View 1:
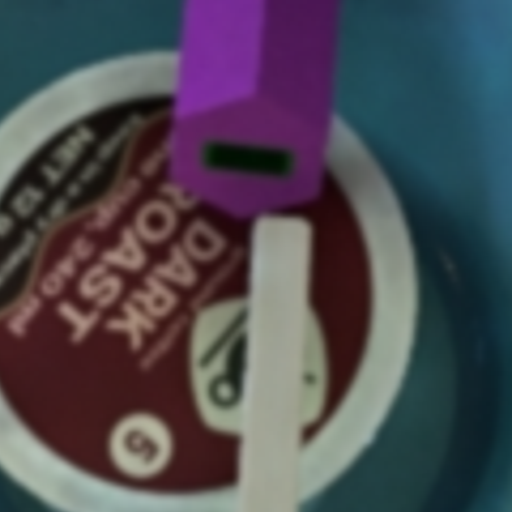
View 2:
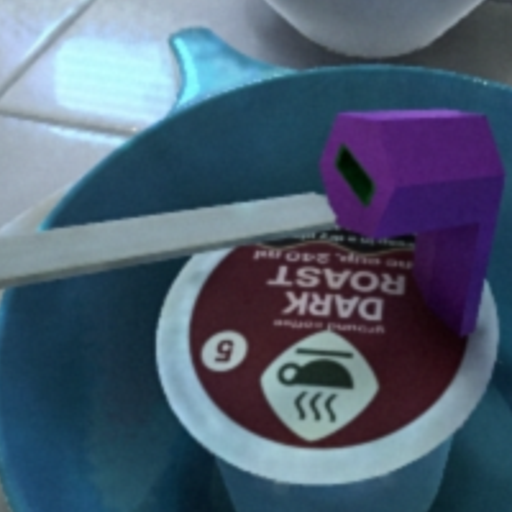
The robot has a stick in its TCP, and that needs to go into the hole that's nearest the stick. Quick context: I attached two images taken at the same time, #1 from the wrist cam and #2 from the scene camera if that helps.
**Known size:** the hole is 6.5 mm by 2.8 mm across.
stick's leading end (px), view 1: (282, 222)
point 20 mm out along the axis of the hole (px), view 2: (179, 191)
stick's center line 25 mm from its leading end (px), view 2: (75, 248)
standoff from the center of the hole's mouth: 5 mm
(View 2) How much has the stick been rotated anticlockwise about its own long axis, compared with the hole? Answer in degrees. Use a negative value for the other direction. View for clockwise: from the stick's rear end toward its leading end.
0
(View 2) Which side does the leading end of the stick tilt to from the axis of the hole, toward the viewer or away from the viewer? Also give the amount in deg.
0°
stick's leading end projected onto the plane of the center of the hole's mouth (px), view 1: (286, 175)
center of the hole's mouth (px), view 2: (354, 174)
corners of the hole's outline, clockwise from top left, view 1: (211, 143), (287, 151), (284, 175), (208, 166)
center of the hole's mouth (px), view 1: (247, 159)
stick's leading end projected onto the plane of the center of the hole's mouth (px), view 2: (365, 205)
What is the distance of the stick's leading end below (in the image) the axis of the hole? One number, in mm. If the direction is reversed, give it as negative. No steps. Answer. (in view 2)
3
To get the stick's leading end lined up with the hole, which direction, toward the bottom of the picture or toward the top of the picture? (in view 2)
up
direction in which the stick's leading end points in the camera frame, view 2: [0.77, -0.08, 0.63]
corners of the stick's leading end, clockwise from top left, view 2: (318, 190), (340, 221), (336, 230), (315, 199)
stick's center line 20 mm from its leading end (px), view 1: (269, 421)
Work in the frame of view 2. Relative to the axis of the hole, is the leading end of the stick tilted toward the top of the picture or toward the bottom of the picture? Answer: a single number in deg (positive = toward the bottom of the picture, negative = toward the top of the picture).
-1
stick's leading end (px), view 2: (327, 210)
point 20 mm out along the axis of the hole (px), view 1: (230, 354)
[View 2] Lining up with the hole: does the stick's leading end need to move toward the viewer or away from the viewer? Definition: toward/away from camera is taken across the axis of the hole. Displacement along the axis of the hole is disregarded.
away
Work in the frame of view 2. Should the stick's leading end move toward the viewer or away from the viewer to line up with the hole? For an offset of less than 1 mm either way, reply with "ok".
away
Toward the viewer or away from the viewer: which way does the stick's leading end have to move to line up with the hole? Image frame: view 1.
toward
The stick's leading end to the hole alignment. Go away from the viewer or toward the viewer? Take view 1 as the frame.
toward
